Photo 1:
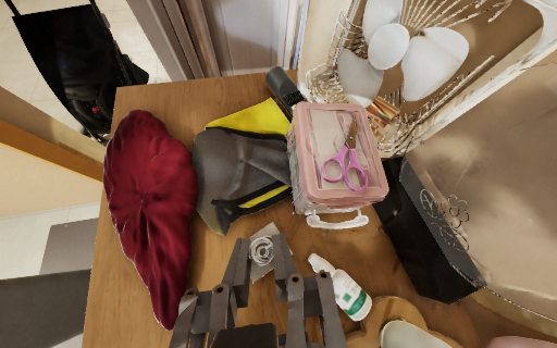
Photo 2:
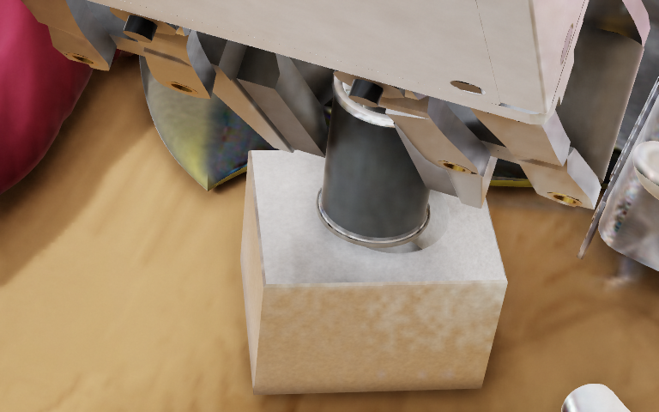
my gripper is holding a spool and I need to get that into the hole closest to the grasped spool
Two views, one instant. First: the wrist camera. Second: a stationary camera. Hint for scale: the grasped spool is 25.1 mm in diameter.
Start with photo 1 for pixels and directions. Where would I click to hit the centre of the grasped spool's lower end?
[263, 252]
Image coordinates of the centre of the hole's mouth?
[266, 248]
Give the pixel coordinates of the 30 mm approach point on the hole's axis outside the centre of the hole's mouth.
[265, 248]
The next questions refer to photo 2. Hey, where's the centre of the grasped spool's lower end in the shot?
[372, 208]
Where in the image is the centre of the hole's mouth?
[390, 210]
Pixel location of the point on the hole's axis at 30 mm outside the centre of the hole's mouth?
[407, 107]
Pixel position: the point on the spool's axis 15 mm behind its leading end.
[381, 155]
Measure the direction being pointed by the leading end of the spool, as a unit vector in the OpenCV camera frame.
[-0.10, 0.75, 0.65]
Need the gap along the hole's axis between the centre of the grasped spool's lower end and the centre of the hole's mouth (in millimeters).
3
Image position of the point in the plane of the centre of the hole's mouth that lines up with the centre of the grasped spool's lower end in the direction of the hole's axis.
[371, 217]
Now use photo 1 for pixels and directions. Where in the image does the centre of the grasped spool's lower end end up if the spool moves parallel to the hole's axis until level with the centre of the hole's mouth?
[263, 252]
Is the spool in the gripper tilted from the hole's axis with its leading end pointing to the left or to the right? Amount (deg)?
1 degree right
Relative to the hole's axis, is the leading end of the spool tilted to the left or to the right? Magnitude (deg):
1 degree right
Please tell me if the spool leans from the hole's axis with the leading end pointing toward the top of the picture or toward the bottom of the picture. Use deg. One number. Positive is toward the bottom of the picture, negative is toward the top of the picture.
+3
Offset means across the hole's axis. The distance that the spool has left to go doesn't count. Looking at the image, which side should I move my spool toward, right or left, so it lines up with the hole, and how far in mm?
Right, 3 mm
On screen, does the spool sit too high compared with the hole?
No
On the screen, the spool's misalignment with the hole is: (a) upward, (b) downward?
(b) downward
